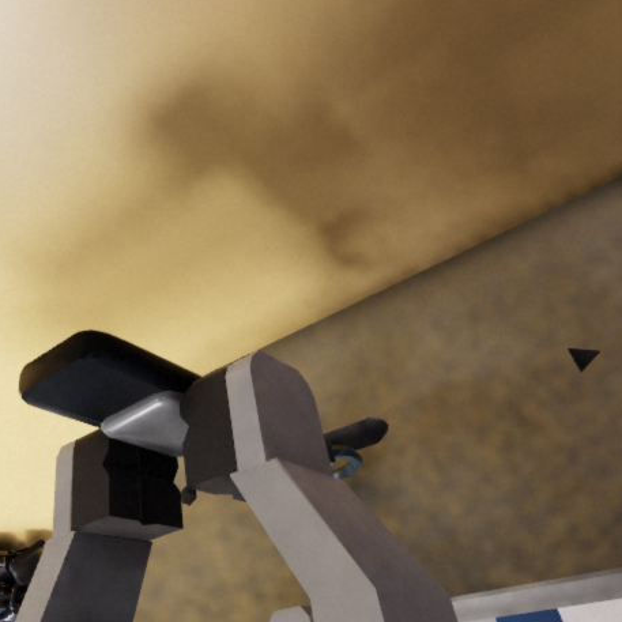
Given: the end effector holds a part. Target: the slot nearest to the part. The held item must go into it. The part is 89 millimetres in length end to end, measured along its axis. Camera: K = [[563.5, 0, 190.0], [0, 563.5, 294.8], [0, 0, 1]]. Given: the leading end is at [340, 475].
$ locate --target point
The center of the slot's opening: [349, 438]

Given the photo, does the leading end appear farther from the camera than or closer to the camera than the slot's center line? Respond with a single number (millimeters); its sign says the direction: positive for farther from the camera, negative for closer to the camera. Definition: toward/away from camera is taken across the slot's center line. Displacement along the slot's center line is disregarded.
-3

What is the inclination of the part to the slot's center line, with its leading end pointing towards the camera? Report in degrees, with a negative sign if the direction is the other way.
-1

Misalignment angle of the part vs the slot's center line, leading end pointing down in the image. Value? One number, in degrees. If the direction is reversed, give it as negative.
-1

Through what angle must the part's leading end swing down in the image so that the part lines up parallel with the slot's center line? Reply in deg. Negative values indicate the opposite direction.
1
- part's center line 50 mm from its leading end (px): [216, 427]
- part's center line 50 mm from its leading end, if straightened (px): [215, 421]
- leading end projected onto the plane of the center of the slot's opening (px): [344, 477]
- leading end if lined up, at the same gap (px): [345, 436]
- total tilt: 2°
